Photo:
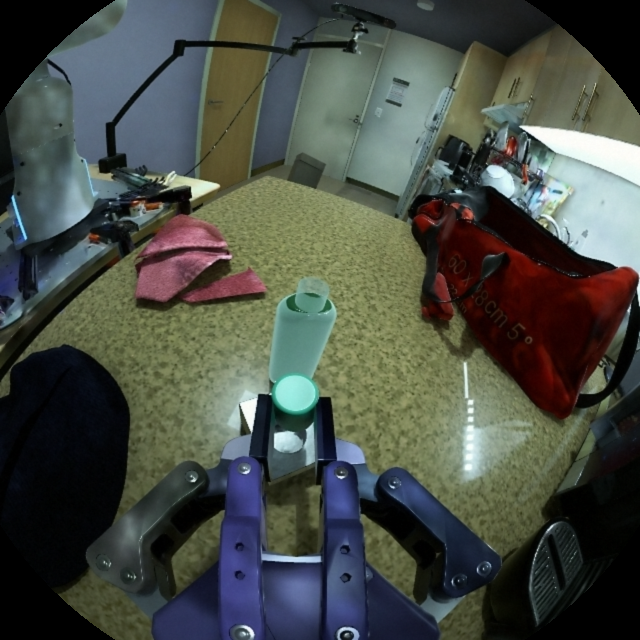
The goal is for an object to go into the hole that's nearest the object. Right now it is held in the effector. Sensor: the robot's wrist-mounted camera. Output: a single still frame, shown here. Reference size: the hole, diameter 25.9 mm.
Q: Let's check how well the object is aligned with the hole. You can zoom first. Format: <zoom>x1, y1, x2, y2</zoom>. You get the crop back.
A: <zoom>210, 370, 310, 470</zoom>
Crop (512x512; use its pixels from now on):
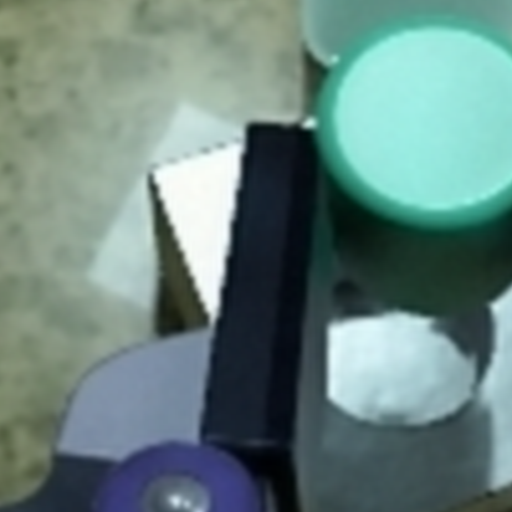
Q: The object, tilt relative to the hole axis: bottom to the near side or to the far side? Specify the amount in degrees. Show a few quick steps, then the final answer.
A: Bottom at [434, 221]
20 mm back along its center line: [435, 141]
If it were straight, that would be at [465, 143]
The difference has a component of 7.9 px to the near side
At about 9.41 px/mm, that's 7.9 / 9.41 = 0.8 mm
Its top leans asin(0.8 / 20) = 2° that way, so its bottom points to the far side
So: 2 degrees to the far side
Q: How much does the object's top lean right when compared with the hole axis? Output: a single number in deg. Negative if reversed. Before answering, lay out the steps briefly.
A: Bottom at [434, 221]
20 mm back along its center line: [435, 141]
If it were straight, that would be at [465, 143]
The difference has a component of 28.8 px left
At about 10.7 px/mm, that's 28.8 / 10.7 = 2.7 mm
Its top leans asin(2.7 / 20) = 8° that way, so its bottom points right
So: -8
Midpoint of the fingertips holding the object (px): [435, 197]
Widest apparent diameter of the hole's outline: 203 px
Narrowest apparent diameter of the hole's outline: 185 px
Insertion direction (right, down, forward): [-0.22, 0.66, 0.71]
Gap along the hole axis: 34.6 mm
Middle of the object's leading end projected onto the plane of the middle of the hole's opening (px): [396, 317]
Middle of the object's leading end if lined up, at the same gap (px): [434, 234]
